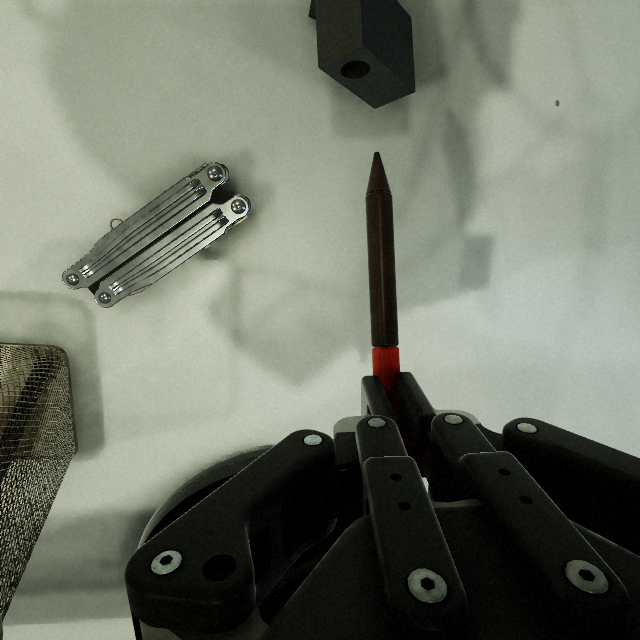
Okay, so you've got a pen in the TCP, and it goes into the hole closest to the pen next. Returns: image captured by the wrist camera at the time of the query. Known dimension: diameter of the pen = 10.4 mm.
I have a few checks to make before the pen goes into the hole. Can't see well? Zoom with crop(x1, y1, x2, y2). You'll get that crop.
crop(270, 20, 510, 260)
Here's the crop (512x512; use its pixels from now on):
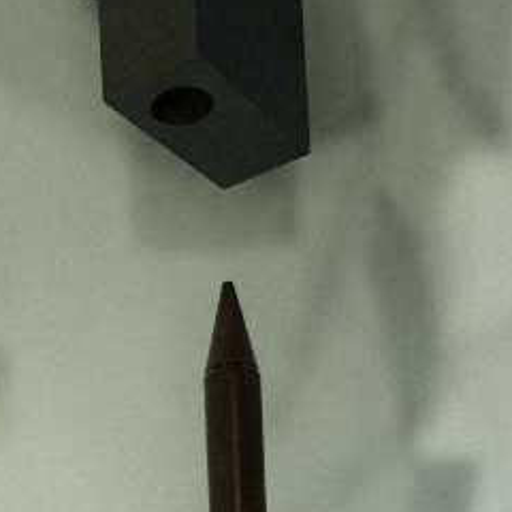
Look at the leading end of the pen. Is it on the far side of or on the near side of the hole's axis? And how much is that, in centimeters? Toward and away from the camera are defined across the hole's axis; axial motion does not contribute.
Near side, 0.07 cm
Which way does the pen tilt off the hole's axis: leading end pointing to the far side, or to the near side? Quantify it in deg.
Near side, 1°
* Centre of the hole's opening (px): (182, 106)
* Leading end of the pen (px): (227, 282)
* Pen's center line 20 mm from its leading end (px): (232, 393)
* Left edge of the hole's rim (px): (150, 110)
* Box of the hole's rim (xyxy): [150, 86, 213, 125]
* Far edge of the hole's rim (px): (183, 125)
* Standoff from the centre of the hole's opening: 3.39 cm
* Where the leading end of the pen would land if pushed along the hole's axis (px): (218, 99)
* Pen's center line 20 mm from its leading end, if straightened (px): (233, 392)
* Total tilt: 1°
